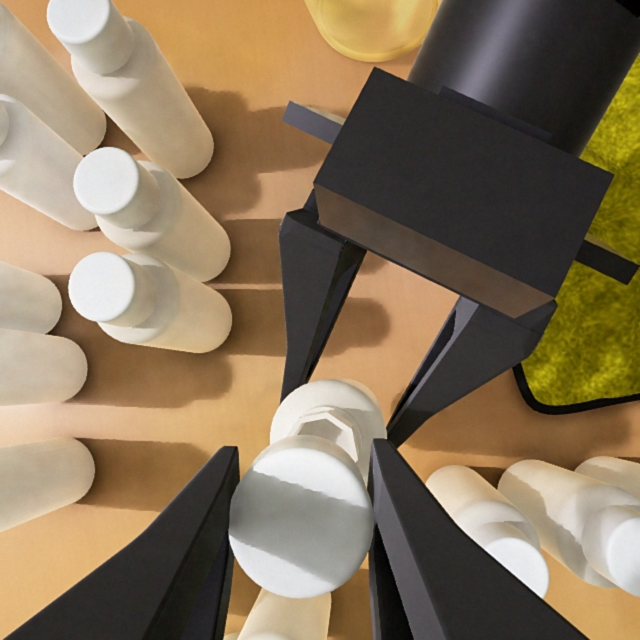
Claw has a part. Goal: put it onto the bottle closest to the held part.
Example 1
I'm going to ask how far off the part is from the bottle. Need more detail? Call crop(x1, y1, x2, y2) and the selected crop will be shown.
crop(190, 360, 410, 580)
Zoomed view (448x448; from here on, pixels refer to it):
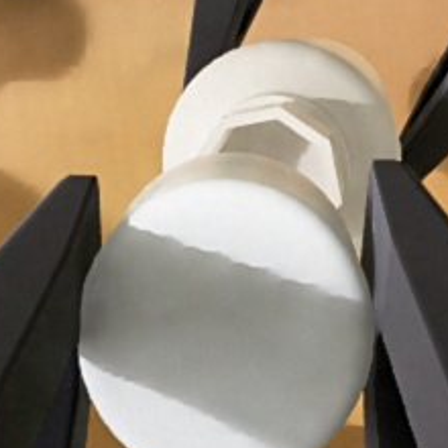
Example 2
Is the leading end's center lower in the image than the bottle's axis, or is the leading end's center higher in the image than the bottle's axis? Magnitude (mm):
Lower, 5.2 mm
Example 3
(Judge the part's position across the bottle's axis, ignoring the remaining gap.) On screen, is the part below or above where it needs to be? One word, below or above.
below
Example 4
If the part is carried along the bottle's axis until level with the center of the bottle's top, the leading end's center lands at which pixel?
[259, 226]
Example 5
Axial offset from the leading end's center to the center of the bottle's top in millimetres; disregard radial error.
Can't tell exactly when looking along the axis: about 22 to 39 mm. A side view would settle it.
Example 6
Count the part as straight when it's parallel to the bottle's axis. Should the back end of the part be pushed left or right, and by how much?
Left, 5°
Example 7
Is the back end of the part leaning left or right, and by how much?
Right, 5°
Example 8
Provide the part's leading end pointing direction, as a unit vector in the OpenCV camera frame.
[0.00, 0.10, 1.00]
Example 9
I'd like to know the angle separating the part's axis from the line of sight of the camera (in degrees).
11°
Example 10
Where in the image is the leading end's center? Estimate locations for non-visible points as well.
[232, 279]
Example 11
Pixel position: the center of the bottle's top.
[264, 185]
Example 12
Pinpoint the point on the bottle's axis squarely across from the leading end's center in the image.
[238, 226]
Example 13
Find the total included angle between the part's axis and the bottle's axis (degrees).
5°
